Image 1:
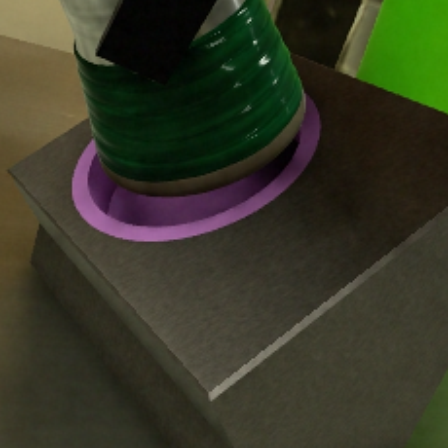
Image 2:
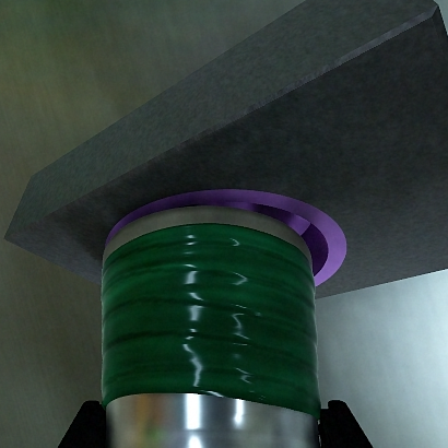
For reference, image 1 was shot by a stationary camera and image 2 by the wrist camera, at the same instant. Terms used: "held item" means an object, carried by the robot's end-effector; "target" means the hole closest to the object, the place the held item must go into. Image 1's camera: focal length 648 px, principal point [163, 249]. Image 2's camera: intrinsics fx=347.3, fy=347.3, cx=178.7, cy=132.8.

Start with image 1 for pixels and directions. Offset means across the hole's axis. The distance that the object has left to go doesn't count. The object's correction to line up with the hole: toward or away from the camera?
Toward
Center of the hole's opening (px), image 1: [190, 147]
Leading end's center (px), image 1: [199, 125]
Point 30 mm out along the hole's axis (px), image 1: [154, 50]
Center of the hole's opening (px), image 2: [222, 261]
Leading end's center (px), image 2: [205, 264]
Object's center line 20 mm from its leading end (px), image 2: [207, 343]
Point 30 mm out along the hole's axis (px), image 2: [229, 384]
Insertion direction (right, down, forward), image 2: [0.03, -0.69, 0.73]
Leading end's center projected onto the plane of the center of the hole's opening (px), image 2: [205, 256]
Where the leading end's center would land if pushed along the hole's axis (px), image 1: [202, 133]
